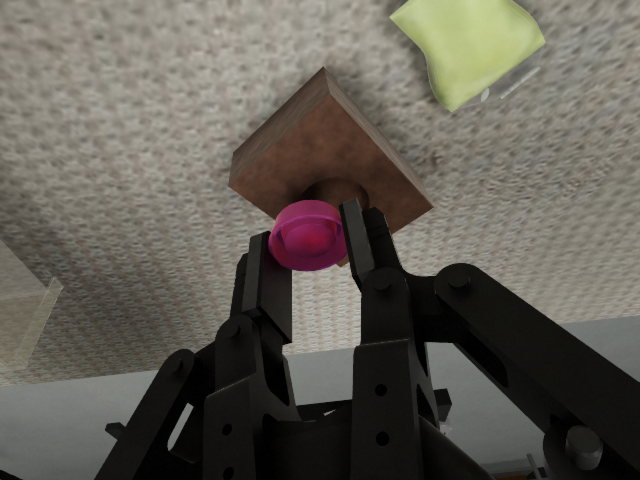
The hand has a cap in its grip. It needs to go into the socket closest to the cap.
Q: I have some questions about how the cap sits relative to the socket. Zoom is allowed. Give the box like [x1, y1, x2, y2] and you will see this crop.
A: [150, 50, 400, 300]
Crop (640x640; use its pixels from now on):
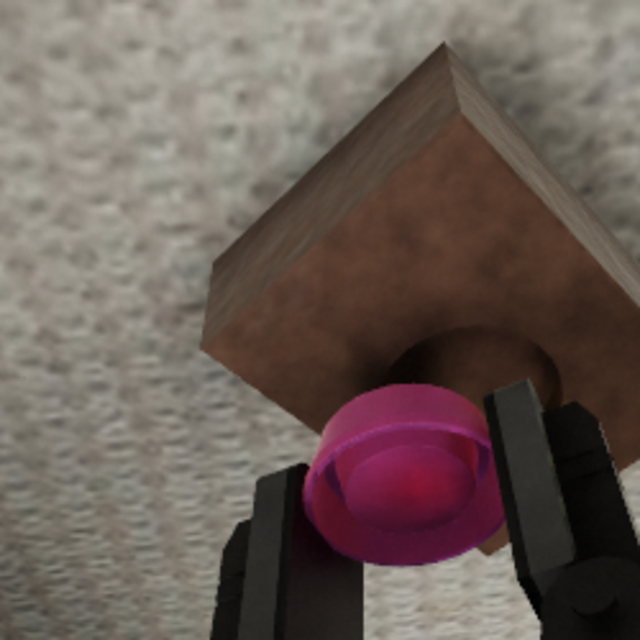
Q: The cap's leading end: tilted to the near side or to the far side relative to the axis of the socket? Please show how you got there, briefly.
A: If it were straight, the cap would be seen about 42° from end-on
It's seen about 45° from end-on
Its back end leans 45 - 42 = 3° to the far side, so its leading end points to the near side
So: near side
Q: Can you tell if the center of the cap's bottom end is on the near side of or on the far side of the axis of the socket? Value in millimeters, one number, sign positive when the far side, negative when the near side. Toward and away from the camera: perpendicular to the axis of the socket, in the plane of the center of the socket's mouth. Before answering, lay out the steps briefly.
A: Leading end at (405, 447), socket at (469, 404)
Gap along the axis ≈ 24.6 mm
Pushed straight in, it lands at (396, 348)
Its miss has a component of 65.3 px to the near side
Scale that way ≈ 4.69 px/mm
Offset = 65.3 / 4.69 = 13.9 mm
So: -13.9
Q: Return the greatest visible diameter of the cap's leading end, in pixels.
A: 176
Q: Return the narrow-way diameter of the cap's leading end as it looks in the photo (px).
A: 124
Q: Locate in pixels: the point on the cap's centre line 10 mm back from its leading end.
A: (411, 497)
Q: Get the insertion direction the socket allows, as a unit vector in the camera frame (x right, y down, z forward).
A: [-0.08, -0.69, 0.72]
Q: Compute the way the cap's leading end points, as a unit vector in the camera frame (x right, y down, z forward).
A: [-0.11, -0.73, 0.67]
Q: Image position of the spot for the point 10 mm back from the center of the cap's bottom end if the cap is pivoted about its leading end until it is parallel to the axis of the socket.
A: (409, 494)
